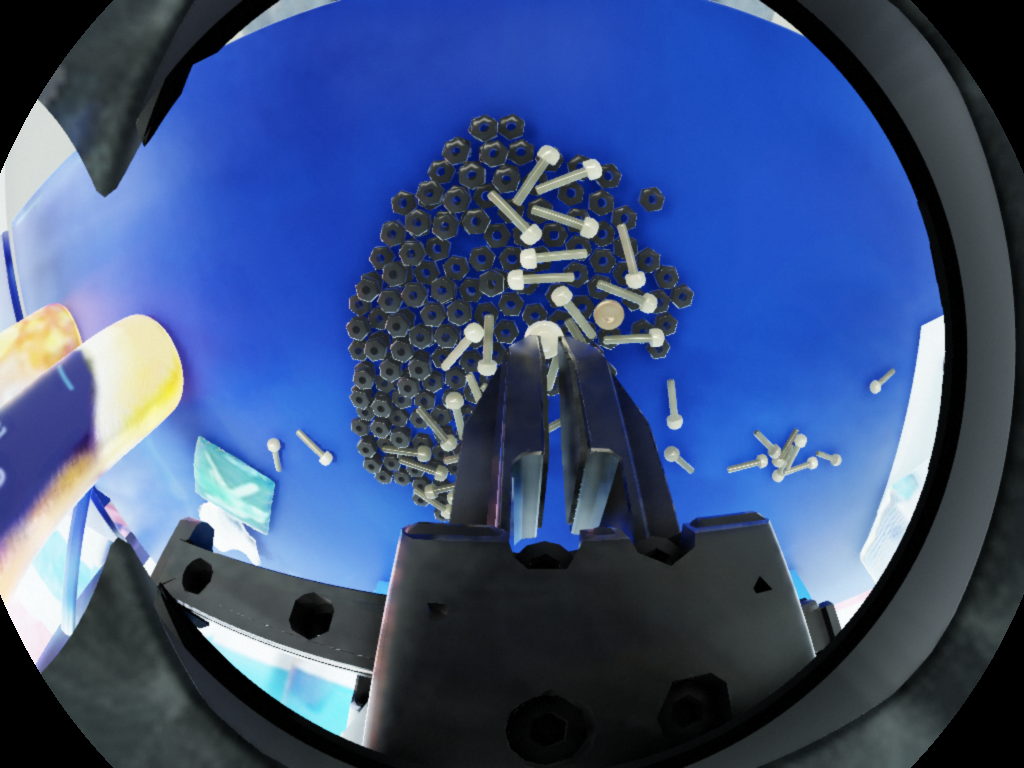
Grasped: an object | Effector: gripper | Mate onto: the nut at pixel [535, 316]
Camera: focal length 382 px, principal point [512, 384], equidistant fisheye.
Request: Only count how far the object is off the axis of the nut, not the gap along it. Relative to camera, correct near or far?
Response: Near
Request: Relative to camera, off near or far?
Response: Far
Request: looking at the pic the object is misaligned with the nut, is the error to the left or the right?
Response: to the right
